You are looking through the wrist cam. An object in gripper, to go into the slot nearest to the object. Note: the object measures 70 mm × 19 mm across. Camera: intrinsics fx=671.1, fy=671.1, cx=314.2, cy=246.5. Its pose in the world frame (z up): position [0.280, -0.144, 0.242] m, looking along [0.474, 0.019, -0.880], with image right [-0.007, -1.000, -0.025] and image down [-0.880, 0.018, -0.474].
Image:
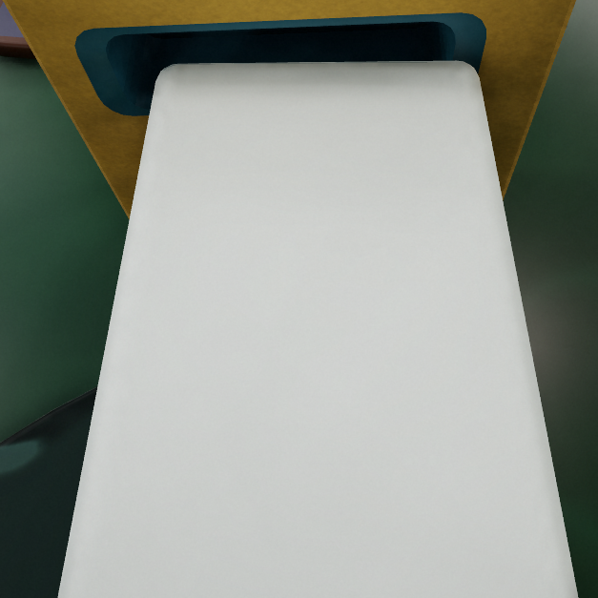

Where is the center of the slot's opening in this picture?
(282, 69)
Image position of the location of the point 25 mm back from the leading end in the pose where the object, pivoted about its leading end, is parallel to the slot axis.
(318, 177)
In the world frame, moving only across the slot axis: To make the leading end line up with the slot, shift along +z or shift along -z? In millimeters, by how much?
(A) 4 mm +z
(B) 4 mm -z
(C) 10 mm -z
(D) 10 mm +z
A
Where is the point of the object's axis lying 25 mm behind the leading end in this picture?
(317, 170)
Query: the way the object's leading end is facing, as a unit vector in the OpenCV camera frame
[0.00, -0.83, 0.55]
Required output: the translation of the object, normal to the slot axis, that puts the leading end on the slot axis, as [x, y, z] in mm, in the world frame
[0.0, 7.8, 3.8]
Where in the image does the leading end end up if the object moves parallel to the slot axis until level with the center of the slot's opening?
(317, 80)
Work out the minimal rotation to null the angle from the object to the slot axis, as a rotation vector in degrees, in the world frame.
[0, -5, 0]
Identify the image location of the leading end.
(317, 85)
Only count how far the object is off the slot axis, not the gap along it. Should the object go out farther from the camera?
No
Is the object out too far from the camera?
Yes
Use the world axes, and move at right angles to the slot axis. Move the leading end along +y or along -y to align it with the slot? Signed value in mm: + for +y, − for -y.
8
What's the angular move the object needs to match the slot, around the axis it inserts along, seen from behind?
2.0 degrees counterclockwise
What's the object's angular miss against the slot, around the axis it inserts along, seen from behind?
2.0 degrees clockwise
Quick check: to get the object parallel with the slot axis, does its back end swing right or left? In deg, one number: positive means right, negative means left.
0.5
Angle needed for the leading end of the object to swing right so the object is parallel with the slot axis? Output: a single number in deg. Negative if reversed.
-0.5
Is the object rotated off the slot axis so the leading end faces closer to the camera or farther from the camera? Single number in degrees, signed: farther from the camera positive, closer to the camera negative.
5.1
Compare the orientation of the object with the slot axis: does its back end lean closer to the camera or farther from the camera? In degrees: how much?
5.1° closer
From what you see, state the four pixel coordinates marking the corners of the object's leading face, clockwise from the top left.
(162, 59), (472, 55), (460, 109), (176, 112)
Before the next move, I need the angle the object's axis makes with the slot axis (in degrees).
5.1
